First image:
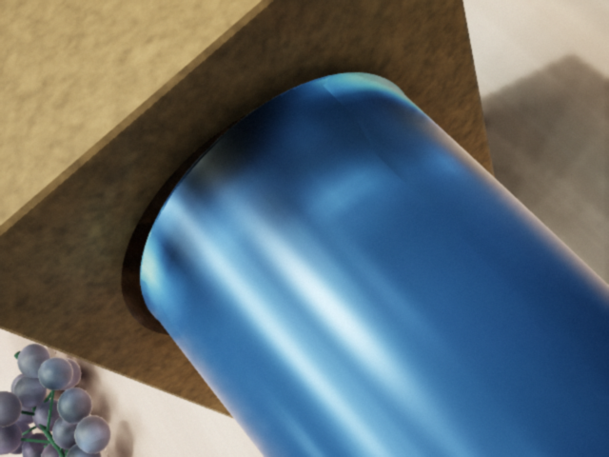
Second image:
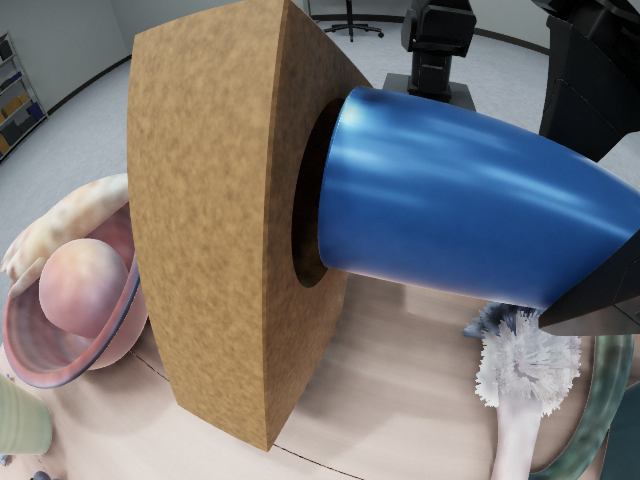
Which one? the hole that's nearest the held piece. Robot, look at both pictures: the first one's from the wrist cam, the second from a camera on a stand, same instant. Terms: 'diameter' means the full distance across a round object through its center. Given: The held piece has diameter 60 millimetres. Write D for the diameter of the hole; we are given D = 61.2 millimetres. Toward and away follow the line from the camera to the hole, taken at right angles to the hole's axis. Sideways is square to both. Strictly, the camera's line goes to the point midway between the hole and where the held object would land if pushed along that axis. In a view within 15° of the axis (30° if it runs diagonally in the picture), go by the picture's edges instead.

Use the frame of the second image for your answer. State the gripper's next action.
Move the held piece 0.006 m toward the bottom of the picture and 0.003 m toward the viewer. Then slide it straight in.
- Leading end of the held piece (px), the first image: x=284, y=210
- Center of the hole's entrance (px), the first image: x=268, y=223
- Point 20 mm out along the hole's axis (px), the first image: x=330, y=296
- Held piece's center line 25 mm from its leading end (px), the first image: x=372, y=306
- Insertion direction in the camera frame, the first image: [-0.58, -0.65, 0.49]
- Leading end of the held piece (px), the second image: x=348, y=177
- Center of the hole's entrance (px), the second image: x=332, y=194
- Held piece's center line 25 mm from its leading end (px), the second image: x=424, y=193
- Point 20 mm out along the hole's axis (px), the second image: x=393, y=206
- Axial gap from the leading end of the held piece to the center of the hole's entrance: 0.004 m
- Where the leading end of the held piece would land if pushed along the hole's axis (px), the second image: x=337, y=175
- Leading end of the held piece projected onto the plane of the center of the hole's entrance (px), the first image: x=273, y=197
